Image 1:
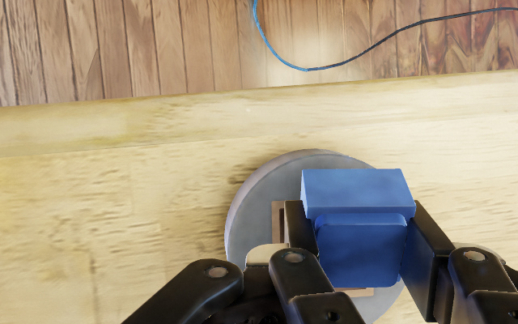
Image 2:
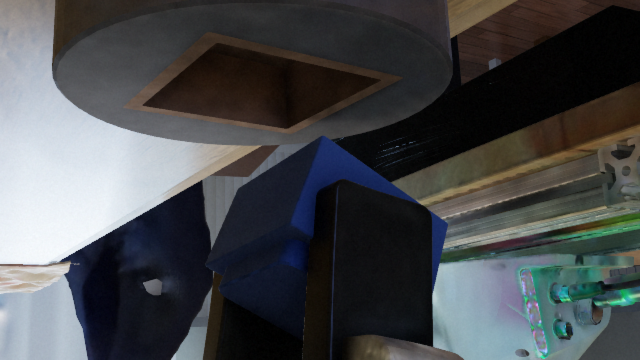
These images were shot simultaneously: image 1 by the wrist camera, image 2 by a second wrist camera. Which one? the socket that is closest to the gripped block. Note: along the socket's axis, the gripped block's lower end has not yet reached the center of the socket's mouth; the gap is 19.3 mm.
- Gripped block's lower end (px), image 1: (347, 207)
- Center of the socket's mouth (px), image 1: (323, 249)
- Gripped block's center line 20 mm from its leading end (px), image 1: (357, 248)
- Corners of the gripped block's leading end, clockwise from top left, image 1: (302, 168), (401, 168), (387, 241), (297, 242)
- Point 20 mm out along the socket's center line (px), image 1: (337, 266)
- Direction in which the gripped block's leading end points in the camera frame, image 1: [-0.01, -0.56, 0.83]
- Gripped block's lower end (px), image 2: (338, 205)
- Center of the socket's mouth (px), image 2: (258, 93)
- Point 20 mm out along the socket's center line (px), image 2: (260, 197)
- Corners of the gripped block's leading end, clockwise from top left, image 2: (237, 188), (323, 133), (449, 223), (350, 260)
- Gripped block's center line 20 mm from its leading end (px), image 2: (309, 292)
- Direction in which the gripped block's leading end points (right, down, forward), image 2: [0.28, -0.79, 0.54]
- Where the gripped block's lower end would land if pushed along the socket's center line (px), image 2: (334, 114)
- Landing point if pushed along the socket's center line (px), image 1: (332, 196)

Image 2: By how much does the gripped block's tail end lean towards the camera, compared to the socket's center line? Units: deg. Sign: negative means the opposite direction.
+21

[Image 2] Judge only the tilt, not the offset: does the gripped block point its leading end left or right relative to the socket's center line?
Right

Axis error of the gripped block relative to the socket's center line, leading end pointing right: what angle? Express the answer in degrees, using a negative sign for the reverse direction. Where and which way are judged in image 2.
+19

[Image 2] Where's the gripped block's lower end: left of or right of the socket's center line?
Right

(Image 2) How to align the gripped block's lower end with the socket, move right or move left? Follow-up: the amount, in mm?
Left, 15.0 mm

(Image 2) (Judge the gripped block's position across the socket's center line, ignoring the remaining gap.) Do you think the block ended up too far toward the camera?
No

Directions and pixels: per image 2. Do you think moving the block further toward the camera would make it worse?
No
